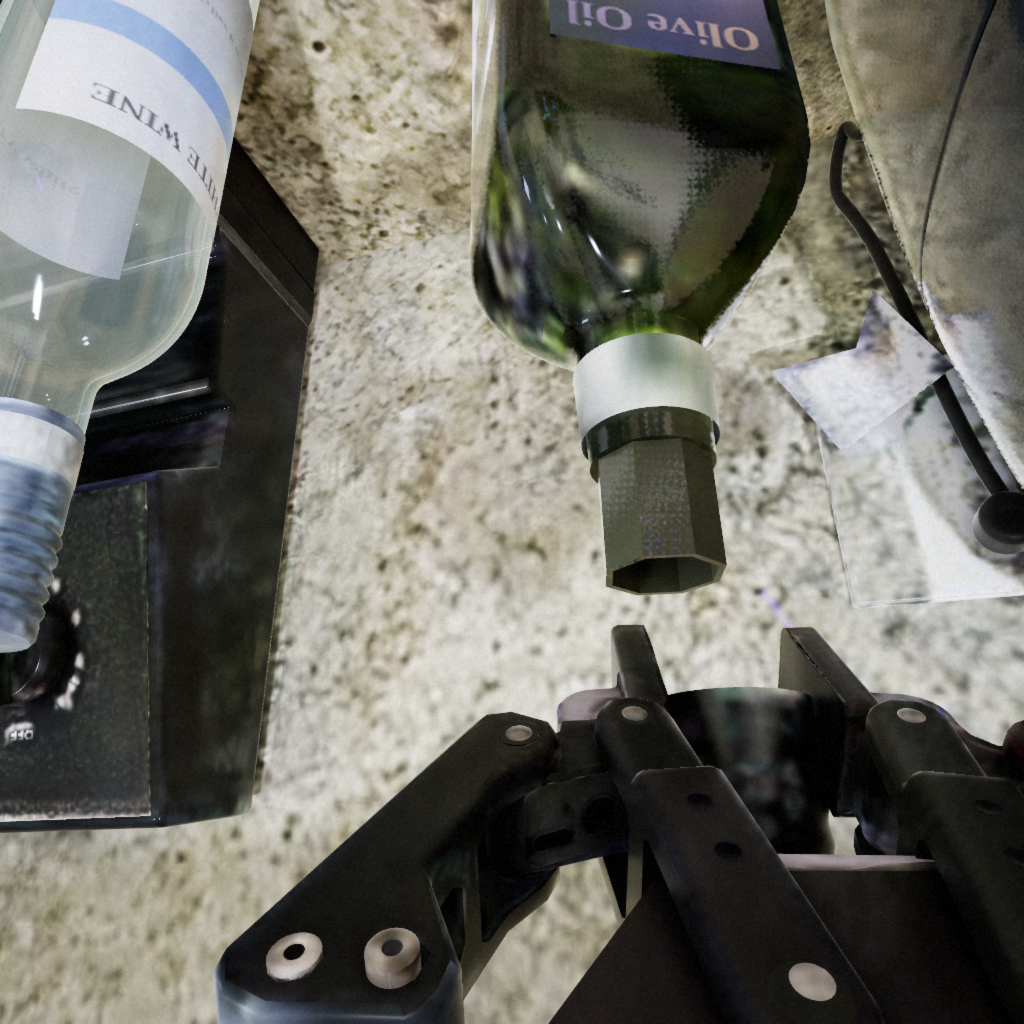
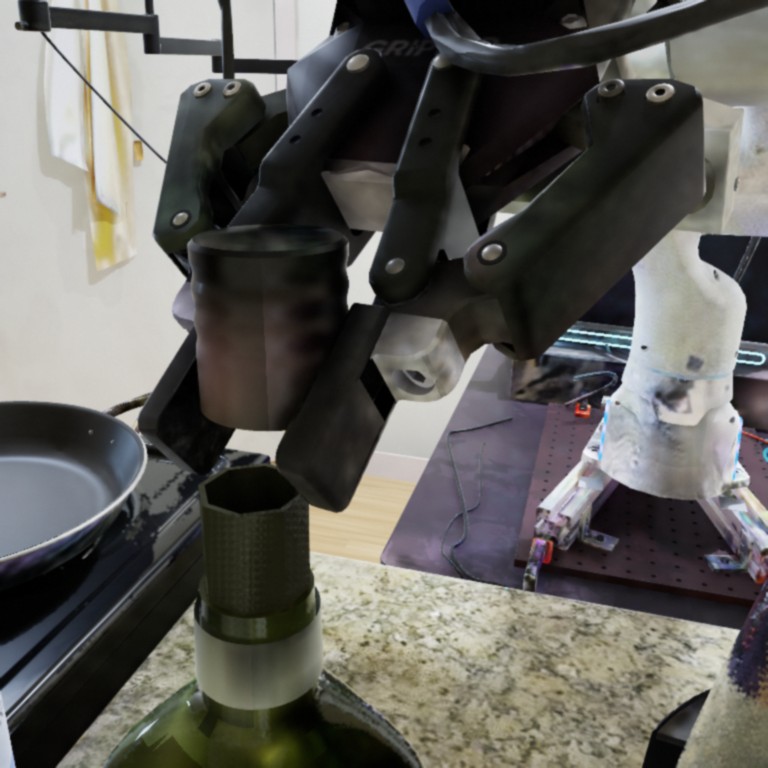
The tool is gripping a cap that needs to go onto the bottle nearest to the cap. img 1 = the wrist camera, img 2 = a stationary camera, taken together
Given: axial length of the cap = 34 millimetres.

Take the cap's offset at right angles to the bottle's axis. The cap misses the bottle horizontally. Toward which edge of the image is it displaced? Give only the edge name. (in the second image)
right

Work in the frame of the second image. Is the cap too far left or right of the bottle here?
right

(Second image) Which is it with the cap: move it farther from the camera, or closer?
Move it farther from the camera, 9.7 mm.

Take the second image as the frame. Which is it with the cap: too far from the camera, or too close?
Too close to the camera, 9.7 mm.
